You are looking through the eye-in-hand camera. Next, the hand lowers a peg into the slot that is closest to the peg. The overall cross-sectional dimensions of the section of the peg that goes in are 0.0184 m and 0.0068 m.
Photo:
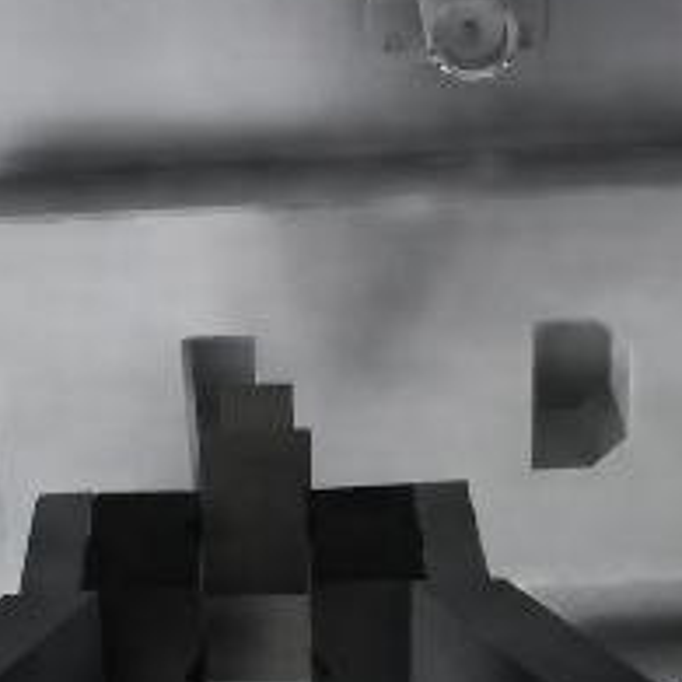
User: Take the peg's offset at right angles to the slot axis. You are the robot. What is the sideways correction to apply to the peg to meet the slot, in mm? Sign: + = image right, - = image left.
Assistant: -4 mm

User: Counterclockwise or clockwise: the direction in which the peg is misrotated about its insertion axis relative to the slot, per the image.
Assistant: clockwise

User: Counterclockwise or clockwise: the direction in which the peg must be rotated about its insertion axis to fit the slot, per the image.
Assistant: counterclockwise

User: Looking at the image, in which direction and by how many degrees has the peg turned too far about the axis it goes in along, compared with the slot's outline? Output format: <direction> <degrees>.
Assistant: clockwise 2.1

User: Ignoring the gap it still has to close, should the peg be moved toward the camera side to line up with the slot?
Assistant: No
